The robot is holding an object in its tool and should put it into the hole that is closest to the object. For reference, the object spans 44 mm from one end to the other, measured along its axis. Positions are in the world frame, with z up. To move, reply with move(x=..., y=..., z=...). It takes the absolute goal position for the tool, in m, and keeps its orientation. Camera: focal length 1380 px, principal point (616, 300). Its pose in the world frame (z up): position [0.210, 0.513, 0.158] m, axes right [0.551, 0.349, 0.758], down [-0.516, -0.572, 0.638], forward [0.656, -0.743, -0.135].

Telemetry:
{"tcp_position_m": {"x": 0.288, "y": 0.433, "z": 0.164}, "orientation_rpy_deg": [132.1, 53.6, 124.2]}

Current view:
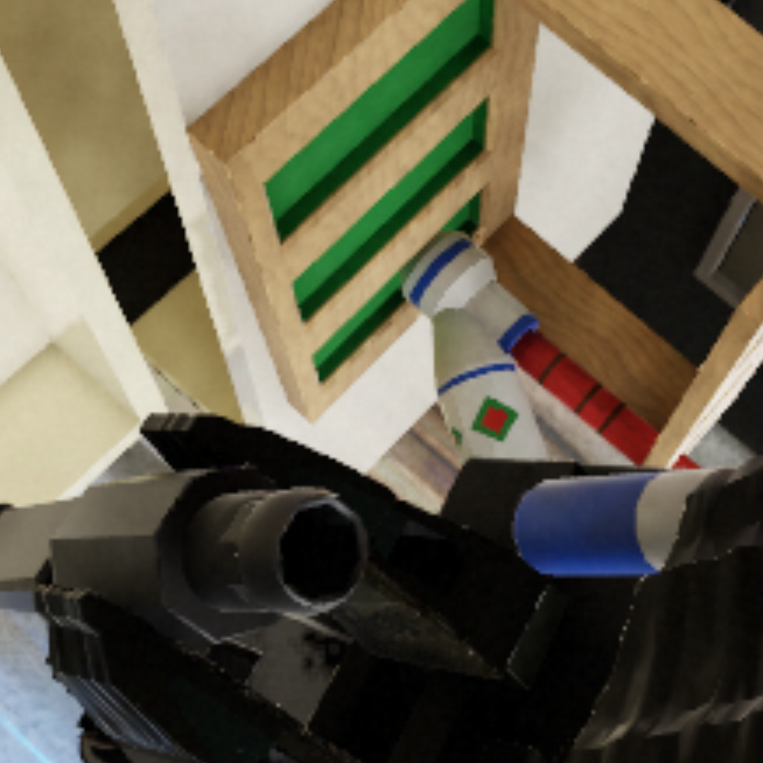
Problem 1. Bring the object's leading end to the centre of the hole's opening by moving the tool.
move(x=0.285, y=0.404, z=0.145)
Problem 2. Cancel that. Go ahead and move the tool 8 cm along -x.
move(x=0.208, y=0.433, z=0.164)
